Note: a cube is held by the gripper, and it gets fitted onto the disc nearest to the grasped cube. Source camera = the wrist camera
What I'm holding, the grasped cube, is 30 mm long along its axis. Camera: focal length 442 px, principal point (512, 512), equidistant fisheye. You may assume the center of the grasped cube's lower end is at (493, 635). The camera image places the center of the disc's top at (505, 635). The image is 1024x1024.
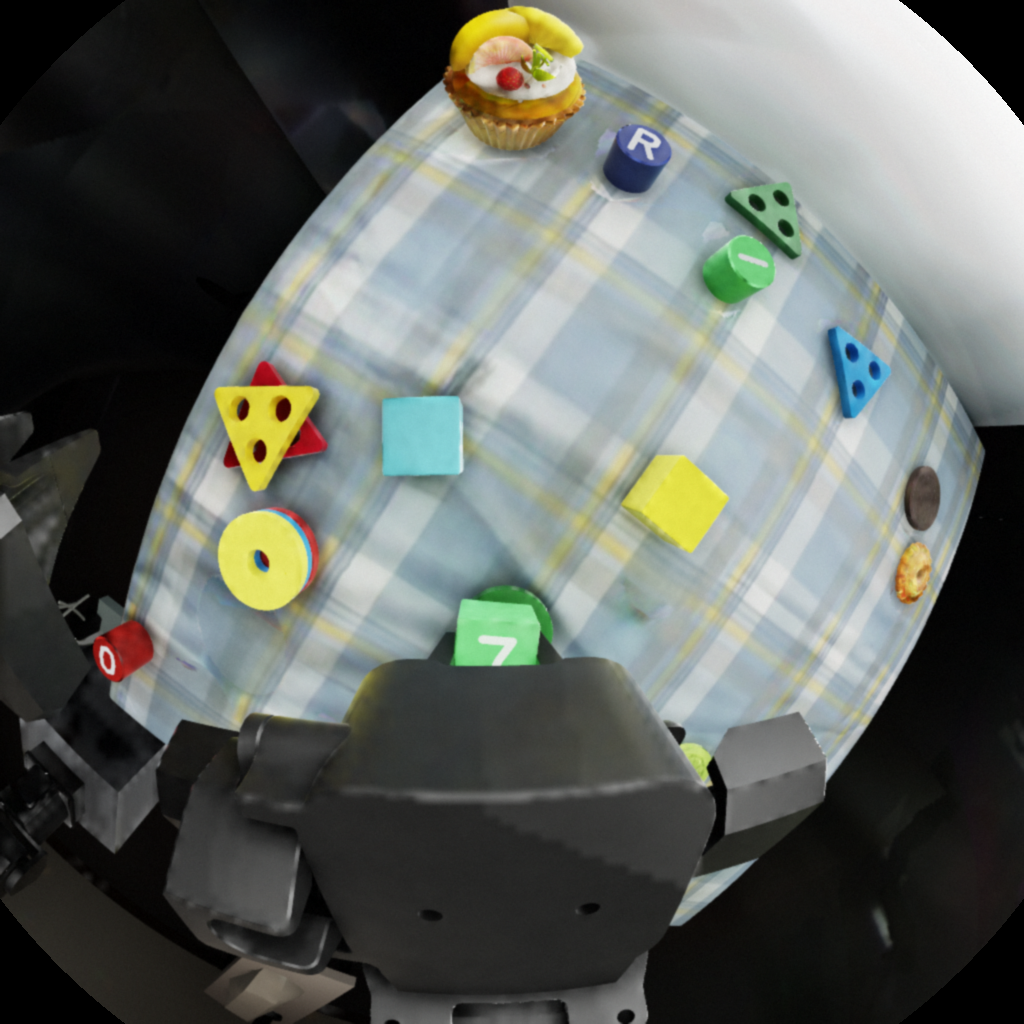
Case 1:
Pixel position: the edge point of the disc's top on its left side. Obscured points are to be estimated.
(458, 639)

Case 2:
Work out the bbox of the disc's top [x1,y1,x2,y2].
[458, 589, 553, 676]

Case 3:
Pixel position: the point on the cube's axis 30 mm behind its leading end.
(495, 660)

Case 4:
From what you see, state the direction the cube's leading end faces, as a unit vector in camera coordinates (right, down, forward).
[-0.06, -0.04, 1.00]

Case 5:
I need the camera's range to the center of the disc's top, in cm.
20.6 cm

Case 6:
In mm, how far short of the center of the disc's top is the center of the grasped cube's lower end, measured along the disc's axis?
12.4 mm

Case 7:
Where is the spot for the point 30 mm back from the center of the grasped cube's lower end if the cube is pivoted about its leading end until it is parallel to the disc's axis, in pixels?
(495, 666)

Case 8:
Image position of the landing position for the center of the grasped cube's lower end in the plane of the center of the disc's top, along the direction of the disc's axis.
(492, 624)

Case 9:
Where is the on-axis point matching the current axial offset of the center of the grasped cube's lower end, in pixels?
(507, 646)

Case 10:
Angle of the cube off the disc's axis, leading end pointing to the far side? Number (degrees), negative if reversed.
4

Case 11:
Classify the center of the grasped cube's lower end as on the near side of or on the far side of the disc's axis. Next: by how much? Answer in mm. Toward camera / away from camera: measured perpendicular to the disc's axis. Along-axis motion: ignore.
Near side, 6.0 mm

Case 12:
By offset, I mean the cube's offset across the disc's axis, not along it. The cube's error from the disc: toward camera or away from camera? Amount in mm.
Toward camera, 6.0 mm.
